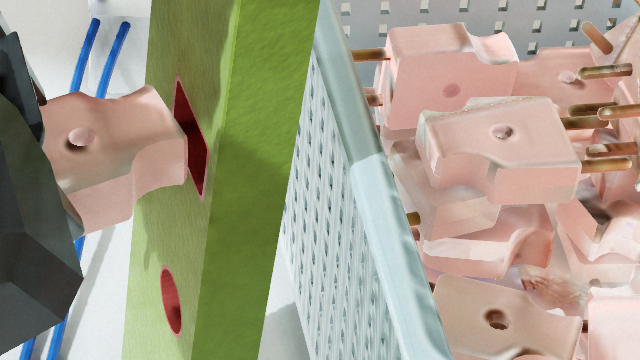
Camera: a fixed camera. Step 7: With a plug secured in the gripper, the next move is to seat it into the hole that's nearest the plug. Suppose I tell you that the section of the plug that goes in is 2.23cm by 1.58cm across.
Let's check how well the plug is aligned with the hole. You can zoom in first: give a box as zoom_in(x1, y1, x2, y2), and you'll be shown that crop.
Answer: zoom_in(10, 40, 230, 260)
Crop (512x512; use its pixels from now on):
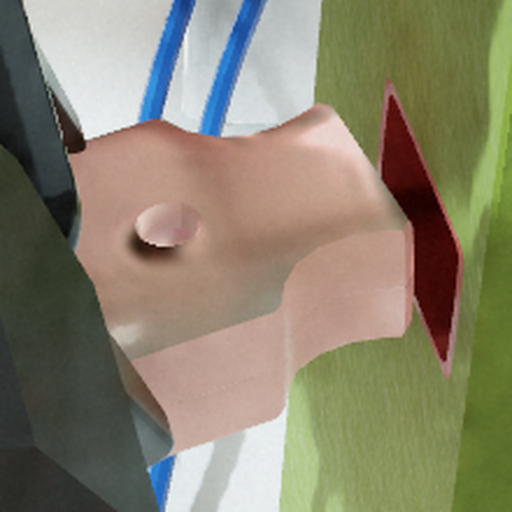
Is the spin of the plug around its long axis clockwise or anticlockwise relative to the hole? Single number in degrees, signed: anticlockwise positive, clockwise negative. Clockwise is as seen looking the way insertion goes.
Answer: 6
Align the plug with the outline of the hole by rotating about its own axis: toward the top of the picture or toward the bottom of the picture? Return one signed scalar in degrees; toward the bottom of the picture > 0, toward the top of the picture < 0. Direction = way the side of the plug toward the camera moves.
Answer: 6
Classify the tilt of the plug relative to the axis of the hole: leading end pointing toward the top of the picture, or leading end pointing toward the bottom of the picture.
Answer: Up
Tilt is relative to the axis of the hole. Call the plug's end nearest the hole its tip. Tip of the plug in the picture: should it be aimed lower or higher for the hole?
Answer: lower
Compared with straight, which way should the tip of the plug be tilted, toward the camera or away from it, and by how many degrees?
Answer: Toward the camera, 5°
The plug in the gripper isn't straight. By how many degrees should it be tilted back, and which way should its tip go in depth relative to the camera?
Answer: 5°, tip toward the camera
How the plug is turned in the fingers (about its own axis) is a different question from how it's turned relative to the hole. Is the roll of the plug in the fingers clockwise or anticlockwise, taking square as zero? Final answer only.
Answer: Anticlockwise
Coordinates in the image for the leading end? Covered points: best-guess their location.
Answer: (375, 215)
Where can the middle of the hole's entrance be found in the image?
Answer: (417, 228)
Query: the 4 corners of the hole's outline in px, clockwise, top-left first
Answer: (389, 85), (460, 253), (445, 371), (377, 204)
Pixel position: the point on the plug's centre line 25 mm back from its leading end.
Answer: (142, 276)
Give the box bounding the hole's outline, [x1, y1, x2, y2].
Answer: [377, 85, 460, 371]
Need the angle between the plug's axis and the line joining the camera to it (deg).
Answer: 71°
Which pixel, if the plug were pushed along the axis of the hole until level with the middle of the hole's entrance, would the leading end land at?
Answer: (409, 209)
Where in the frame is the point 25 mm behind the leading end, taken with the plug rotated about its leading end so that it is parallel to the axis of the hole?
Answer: (133, 256)
